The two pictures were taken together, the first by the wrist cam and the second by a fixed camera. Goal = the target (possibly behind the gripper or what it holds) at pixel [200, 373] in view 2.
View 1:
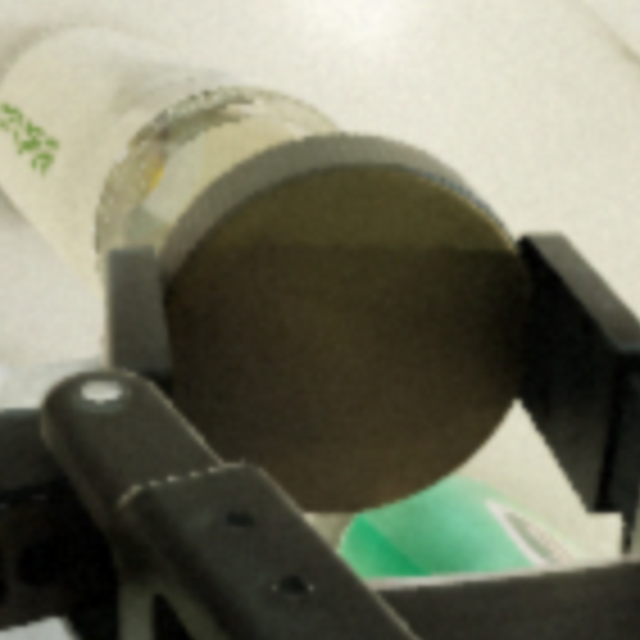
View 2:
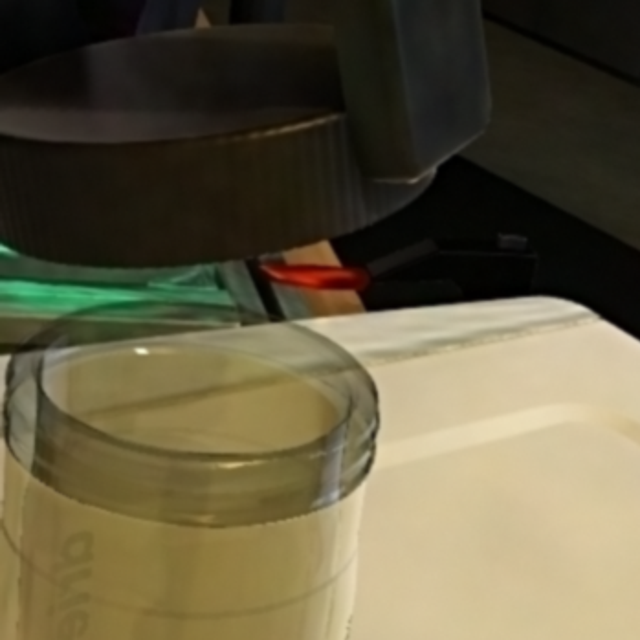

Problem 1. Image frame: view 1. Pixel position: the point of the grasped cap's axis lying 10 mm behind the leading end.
(346, 343)
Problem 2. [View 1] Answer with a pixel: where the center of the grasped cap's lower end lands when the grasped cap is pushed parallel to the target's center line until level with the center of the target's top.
(259, 260)
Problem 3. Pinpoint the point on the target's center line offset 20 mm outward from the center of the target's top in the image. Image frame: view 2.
(215, 224)
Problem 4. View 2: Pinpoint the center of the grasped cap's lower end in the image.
(215, 187)
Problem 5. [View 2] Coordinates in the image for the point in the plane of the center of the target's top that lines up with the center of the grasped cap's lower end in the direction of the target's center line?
(195, 385)
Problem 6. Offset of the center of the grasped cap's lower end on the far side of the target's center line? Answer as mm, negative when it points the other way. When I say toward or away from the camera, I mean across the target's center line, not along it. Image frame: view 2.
-3.3
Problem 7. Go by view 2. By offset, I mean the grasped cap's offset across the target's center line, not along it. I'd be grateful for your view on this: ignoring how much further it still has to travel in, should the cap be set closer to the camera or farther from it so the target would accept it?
farther
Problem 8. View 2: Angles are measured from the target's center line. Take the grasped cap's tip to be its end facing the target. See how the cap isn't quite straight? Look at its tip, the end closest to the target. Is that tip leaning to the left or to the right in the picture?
Right
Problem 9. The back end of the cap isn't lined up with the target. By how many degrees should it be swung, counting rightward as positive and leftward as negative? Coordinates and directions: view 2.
+15°
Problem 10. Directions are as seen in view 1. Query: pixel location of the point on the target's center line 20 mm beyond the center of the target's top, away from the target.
(305, 279)
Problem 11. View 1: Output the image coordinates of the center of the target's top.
(251, 242)
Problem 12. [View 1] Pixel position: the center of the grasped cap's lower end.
(331, 311)
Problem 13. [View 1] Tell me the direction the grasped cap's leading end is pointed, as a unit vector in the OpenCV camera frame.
[-0.08, -0.33, 0.94]
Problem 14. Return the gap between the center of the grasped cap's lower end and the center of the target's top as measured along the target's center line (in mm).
25.8
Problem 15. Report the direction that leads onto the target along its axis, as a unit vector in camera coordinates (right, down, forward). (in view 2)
[-0.20, 0.86, 0.46]
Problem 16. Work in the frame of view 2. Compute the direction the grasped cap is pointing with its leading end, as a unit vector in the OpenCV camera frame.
[0.05, 0.88, 0.48]
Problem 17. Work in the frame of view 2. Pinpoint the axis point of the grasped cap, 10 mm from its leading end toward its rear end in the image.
(200, 102)
